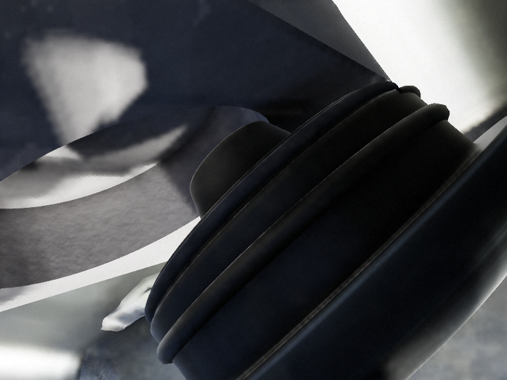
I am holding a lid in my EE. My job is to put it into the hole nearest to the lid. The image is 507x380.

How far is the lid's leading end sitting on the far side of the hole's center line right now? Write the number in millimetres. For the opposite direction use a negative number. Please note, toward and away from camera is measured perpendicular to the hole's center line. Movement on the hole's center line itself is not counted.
-8
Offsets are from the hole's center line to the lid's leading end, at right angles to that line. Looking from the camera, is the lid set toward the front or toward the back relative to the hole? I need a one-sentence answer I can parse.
It is set toward the front.
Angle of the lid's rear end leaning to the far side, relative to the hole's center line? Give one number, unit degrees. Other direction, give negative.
-2
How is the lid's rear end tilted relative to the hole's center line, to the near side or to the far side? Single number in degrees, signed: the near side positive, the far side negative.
+2
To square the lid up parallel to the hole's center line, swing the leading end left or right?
Right
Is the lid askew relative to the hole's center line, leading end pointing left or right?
Left
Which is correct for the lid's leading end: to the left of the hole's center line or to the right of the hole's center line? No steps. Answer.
Right
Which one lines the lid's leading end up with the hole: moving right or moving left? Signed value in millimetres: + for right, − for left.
-25
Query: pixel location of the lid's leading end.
(229, 159)
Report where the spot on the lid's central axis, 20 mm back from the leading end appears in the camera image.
(288, 221)
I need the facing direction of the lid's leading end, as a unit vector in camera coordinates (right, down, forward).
[-0.67, -0.70, 0.24]
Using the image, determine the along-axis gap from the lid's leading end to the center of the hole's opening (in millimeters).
3
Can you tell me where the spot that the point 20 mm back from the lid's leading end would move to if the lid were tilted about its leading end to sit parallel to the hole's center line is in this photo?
(272, 233)
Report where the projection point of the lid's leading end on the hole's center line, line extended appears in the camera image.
(138, 218)
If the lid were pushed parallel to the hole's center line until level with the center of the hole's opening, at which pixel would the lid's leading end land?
(223, 148)
